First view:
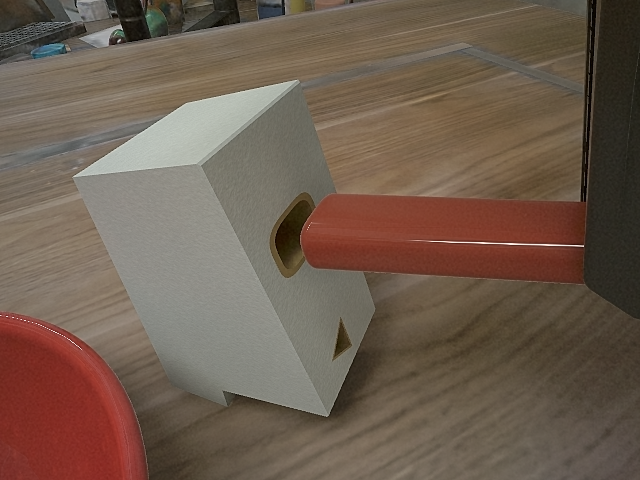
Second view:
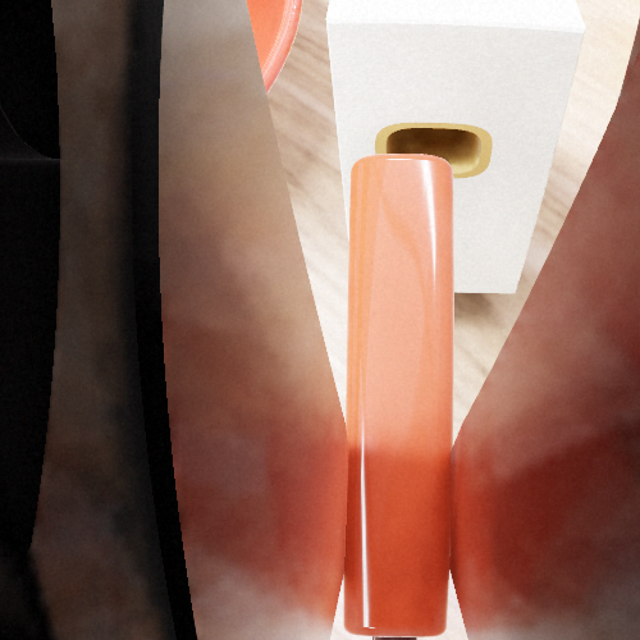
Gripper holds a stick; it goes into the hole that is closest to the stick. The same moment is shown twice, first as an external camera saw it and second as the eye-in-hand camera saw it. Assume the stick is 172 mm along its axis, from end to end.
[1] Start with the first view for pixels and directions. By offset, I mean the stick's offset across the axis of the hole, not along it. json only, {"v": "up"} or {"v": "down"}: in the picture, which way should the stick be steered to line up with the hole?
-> {"v": "down"}
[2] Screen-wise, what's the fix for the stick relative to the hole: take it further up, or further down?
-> Take it further down on the screen.
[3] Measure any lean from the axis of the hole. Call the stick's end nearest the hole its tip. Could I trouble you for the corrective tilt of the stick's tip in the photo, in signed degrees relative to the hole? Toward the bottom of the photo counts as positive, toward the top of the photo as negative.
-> +2.8°
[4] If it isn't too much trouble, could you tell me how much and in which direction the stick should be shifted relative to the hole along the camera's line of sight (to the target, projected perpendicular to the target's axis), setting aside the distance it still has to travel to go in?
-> 9.4 mm away from the camera
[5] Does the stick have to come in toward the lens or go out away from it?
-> out
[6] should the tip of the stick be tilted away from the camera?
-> yes
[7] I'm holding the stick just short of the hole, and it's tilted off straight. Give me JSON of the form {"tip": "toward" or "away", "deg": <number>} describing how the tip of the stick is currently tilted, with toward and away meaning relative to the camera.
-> {"tip": "toward", "deg": 3.4}
